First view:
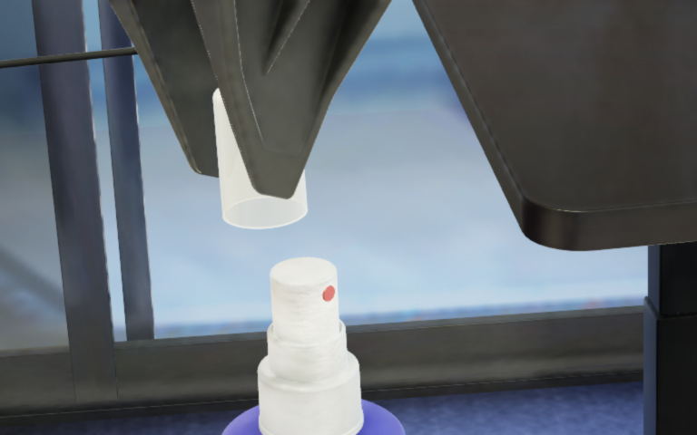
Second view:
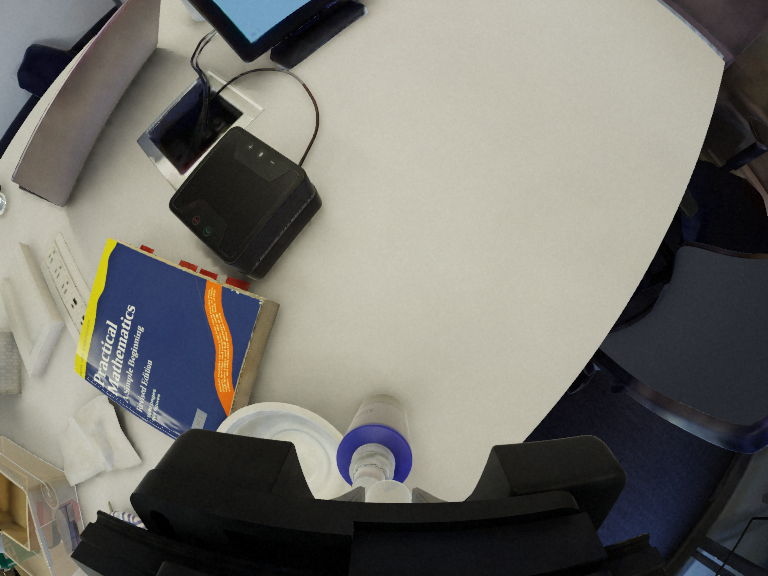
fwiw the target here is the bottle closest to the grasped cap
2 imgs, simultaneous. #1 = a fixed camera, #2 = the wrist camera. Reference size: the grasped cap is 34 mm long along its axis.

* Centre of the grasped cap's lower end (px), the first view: (265, 212)
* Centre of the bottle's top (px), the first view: (303, 269)
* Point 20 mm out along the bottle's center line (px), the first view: (298, 197)
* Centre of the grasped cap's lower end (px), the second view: (388, 499)
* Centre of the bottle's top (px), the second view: (367, 491)
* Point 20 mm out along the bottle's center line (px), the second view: (364, 507)
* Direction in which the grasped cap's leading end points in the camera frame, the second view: [0.02, 0.16, 0.99]
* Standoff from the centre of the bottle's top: 14 mm
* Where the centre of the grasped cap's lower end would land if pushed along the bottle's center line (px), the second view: (389, 488)
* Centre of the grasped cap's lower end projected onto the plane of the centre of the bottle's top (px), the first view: (268, 260)

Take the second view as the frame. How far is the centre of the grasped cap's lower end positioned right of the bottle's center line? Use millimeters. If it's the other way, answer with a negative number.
11

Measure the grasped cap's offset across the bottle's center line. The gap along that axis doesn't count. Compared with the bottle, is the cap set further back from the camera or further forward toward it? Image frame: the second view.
Further forward

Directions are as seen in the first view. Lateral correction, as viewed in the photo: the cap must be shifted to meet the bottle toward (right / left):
Right
